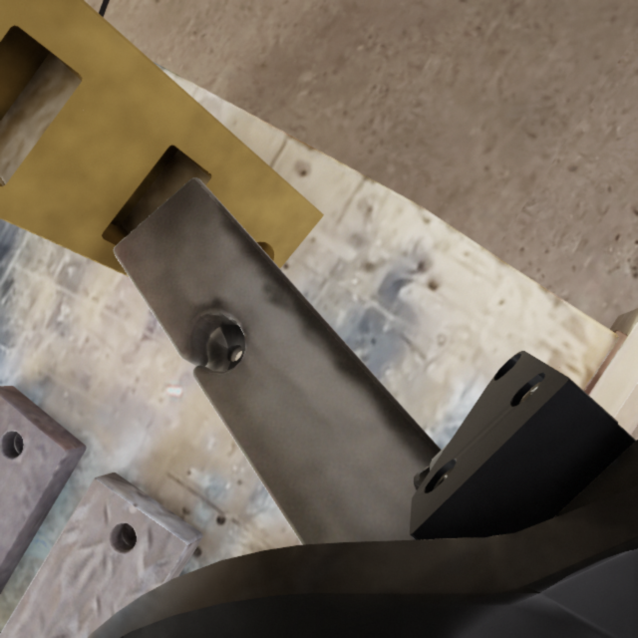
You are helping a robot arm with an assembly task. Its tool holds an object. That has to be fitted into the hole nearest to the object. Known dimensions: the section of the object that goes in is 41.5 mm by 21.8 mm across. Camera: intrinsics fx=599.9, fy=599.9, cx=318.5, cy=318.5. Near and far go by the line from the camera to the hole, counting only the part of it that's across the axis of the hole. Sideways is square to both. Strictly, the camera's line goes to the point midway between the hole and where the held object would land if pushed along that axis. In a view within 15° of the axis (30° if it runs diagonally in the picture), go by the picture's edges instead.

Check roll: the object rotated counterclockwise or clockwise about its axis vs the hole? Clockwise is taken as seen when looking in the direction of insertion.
clockwise

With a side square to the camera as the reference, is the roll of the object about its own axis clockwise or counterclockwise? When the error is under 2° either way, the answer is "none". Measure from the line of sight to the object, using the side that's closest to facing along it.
counterclockwise

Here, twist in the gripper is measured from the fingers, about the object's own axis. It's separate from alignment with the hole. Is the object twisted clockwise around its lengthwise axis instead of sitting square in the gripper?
yes

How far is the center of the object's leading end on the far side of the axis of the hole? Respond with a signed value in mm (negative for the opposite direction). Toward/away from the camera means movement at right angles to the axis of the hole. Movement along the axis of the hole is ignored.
+0.5

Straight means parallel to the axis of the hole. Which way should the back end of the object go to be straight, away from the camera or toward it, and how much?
Toward the camera, 2 degrees.

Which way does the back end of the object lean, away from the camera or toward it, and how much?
Away from the camera, 2 degrees.

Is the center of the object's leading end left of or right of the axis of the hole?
left

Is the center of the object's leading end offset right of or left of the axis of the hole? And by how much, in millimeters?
left, 2.9 mm

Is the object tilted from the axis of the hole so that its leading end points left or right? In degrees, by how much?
right, 3°

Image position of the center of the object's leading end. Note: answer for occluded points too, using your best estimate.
(167, 226)

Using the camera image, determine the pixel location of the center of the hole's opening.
(158, 205)

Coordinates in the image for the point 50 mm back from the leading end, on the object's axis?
(233, 311)

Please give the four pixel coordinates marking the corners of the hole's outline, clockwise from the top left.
(171, 143), (213, 175), (146, 260), (99, 237)

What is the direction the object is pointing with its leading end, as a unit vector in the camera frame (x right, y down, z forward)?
[-0.57, -0.64, 0.51]

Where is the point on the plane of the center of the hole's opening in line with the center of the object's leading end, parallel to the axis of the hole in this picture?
(153, 211)

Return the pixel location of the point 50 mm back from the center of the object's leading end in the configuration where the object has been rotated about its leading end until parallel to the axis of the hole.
(237, 302)
